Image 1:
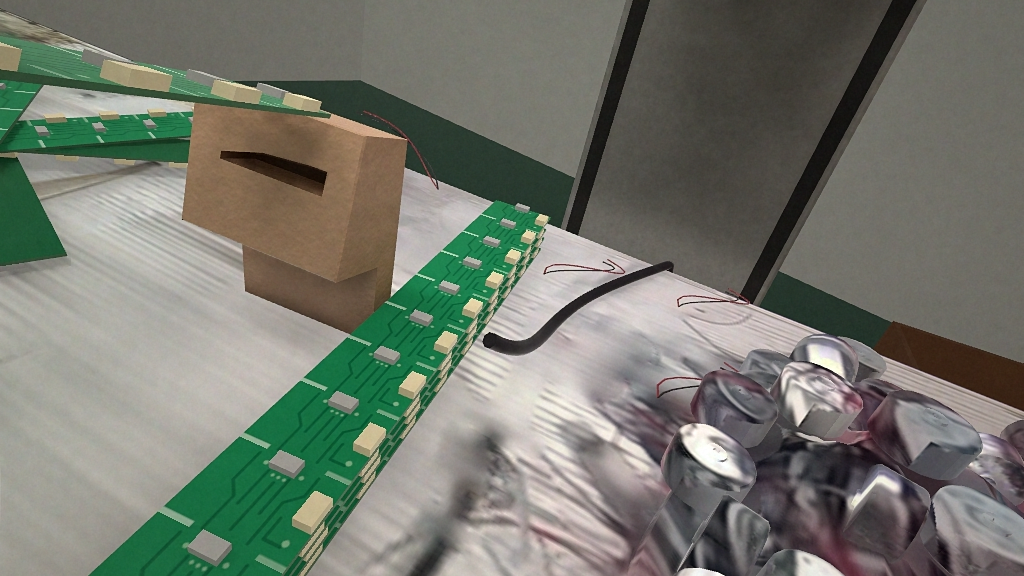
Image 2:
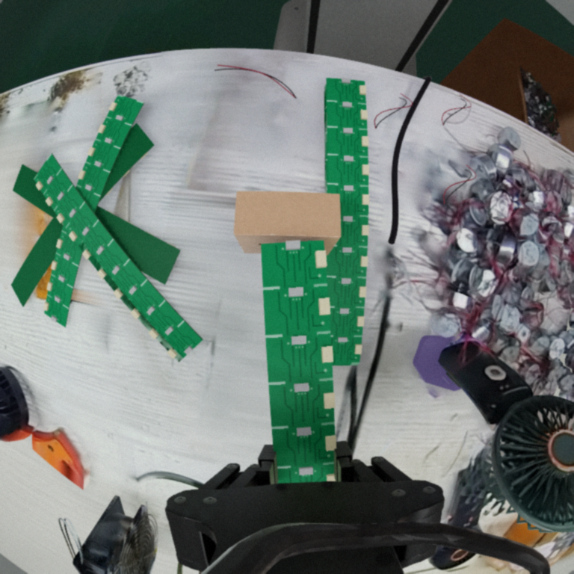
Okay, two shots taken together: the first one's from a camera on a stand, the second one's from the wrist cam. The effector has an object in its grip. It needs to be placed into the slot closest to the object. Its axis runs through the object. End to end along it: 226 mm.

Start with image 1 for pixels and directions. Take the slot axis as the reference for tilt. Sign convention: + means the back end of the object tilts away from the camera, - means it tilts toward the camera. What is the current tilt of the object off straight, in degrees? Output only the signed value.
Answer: -4.7
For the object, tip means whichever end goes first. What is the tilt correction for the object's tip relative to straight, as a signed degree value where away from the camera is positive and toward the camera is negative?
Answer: -4.7°
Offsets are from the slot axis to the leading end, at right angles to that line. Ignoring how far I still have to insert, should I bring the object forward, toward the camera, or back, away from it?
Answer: I should bring it back.
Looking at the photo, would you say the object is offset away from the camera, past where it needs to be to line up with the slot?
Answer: No
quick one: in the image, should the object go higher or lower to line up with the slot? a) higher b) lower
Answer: b
